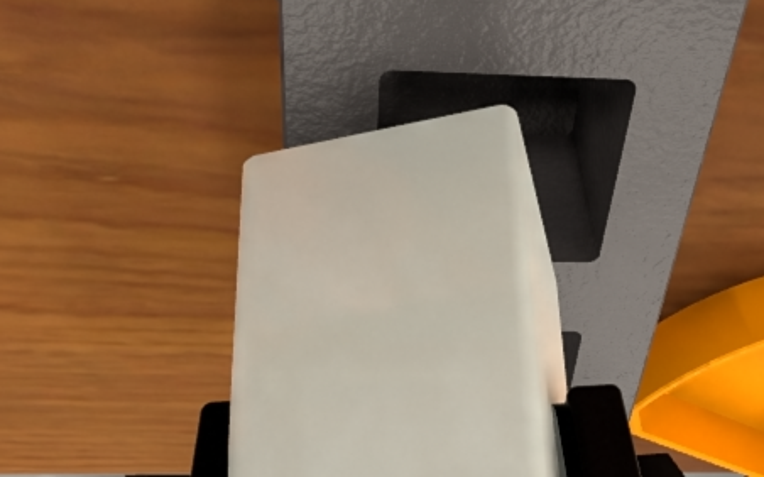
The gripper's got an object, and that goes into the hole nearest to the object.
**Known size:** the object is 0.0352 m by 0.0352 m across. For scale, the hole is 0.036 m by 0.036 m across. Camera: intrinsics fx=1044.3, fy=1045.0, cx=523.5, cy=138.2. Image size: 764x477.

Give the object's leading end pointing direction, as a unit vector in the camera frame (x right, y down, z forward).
[-0.10, -0.63, 0.77]
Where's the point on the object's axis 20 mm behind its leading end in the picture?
[413, 338]
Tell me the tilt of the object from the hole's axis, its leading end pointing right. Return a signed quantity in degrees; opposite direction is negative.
0
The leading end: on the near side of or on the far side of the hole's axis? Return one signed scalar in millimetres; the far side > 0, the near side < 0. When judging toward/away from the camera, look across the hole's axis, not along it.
-3
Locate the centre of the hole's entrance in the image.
[498, 174]
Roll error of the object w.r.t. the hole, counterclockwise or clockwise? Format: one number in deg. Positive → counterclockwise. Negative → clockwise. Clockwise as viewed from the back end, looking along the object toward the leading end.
+17
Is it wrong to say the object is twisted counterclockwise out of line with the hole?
No
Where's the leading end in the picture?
[410, 224]
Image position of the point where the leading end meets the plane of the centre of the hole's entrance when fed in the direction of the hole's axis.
[409, 165]
